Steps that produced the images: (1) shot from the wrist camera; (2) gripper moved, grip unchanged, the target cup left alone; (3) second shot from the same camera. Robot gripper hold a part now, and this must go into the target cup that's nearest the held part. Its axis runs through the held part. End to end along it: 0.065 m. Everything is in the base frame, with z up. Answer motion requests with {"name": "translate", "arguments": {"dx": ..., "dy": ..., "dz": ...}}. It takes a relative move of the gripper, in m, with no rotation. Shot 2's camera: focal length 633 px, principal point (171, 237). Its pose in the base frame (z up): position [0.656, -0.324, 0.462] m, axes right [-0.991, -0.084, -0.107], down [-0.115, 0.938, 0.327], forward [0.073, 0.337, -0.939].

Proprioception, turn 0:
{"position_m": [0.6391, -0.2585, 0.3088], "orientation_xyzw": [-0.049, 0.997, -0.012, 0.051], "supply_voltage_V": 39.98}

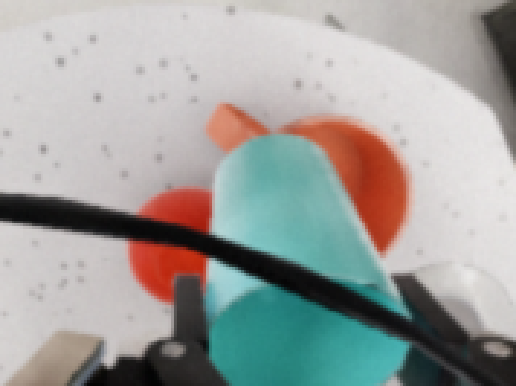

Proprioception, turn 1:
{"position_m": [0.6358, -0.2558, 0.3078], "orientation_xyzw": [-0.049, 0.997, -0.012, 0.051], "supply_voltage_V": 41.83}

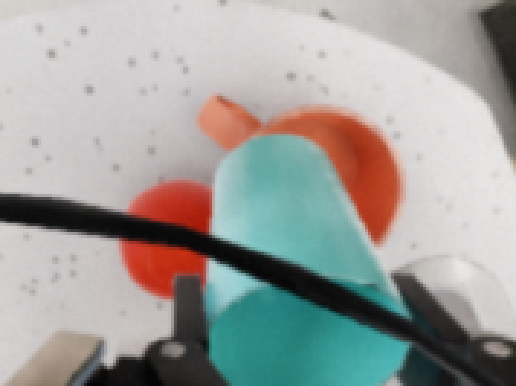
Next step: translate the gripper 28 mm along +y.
{"name": "translate", "arguments": {"dx": 0.0000, "dy": 0.0280, "dz": 0.0000}}

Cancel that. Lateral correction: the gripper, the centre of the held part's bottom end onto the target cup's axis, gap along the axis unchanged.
{"name": "translate", "arguments": {"dx": -0.0153, "dy": 0.0058, "dz": 0.0000}}
